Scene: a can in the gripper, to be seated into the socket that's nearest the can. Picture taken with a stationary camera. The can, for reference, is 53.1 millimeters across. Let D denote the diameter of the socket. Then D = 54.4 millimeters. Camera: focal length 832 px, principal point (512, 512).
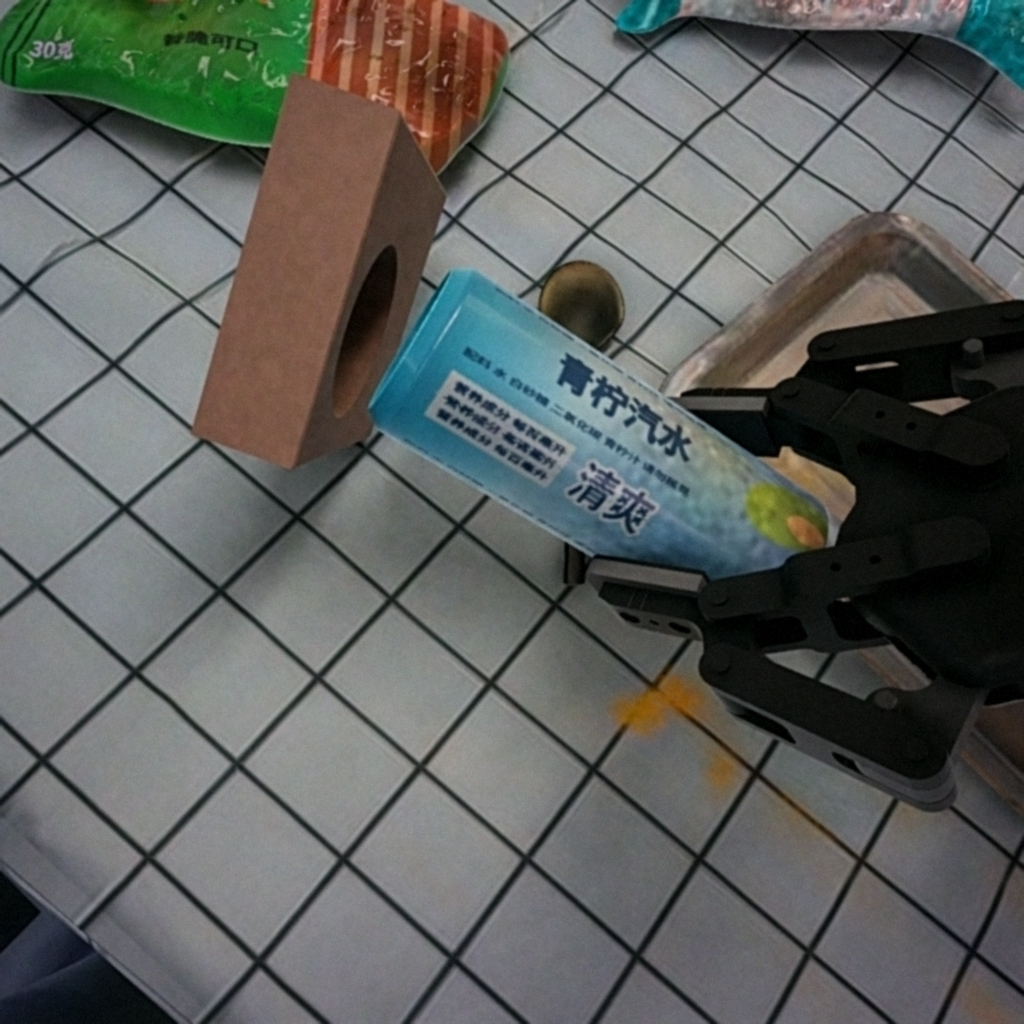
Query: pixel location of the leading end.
(408, 339)

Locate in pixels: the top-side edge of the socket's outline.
(393, 246)

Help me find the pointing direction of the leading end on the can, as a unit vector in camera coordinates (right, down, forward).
[-0.83, -0.49, -0.25]

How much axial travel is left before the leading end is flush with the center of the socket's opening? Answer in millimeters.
15.9 mm

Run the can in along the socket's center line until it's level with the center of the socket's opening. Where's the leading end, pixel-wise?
(355, 320)

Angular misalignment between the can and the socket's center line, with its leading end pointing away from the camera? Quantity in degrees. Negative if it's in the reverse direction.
-11

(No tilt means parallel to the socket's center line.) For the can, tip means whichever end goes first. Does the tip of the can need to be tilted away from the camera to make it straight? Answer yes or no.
yes

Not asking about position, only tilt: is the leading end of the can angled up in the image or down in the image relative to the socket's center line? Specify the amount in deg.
13° up

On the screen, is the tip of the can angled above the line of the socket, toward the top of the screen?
Yes

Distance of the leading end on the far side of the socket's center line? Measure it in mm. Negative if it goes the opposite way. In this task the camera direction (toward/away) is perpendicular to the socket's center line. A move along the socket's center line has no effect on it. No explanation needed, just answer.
-18.6

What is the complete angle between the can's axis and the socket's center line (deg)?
17
